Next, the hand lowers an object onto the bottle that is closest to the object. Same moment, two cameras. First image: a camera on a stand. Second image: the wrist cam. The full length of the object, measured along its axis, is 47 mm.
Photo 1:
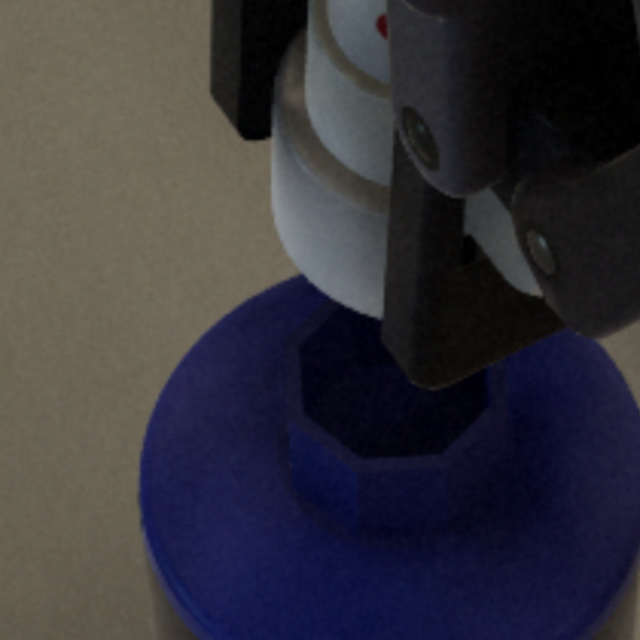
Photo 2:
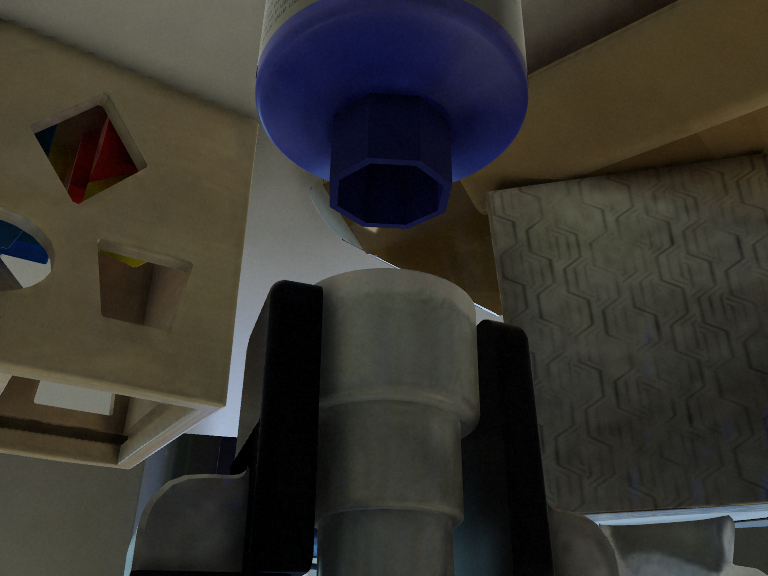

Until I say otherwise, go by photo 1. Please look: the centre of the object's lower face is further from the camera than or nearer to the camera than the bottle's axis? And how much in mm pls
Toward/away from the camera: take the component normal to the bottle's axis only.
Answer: further, 4.1 mm
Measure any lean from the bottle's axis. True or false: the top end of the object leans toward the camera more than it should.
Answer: False
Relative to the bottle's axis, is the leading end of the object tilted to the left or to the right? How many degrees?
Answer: left, 2°
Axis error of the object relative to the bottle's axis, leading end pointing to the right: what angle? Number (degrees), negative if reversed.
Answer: -2
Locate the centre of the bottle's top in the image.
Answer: [395, 373]
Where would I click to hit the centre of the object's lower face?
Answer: [422, 200]
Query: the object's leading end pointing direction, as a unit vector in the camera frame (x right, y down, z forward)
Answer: [-0.07, 0.53, 0.84]
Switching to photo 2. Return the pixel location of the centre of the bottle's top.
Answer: [389, 196]
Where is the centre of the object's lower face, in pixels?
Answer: [384, 312]
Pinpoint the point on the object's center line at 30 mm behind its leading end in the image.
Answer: [383, 514]
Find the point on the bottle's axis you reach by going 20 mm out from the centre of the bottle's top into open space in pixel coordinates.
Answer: [387, 300]
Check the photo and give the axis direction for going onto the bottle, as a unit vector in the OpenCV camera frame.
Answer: [0.02, -0.89, 0.45]
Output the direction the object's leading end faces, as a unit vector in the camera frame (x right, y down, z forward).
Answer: [0.01, -0.87, 0.49]
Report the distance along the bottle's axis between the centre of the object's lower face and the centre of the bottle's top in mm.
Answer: 24.7 mm
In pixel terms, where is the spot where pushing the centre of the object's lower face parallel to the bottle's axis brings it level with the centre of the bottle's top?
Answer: [387, 179]
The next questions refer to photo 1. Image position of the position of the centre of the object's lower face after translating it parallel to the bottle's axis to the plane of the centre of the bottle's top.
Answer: [425, 334]
